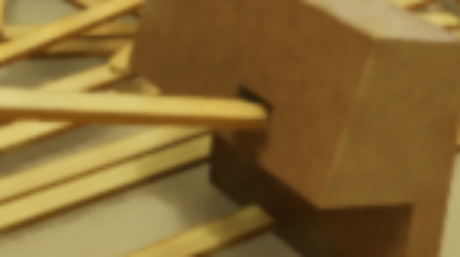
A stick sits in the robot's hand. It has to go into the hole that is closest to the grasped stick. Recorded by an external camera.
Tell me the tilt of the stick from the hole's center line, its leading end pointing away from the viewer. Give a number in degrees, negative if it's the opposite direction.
-6

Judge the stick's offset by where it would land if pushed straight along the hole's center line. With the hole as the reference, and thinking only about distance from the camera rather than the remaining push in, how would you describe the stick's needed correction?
Further from the camera
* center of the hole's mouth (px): (253, 105)
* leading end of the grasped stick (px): (261, 115)
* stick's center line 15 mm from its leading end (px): (143, 110)
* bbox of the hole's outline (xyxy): [233, 83, 274, 127]
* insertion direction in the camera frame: [0.81, 0.00, 0.59]
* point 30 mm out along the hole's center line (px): (20, 102)
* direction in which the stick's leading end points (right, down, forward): [0.87, 0.04, 0.49]

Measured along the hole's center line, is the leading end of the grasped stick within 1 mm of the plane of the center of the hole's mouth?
yes
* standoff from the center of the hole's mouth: 0.8 mm
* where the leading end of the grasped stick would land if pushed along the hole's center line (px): (266, 115)
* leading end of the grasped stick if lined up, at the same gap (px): (248, 104)
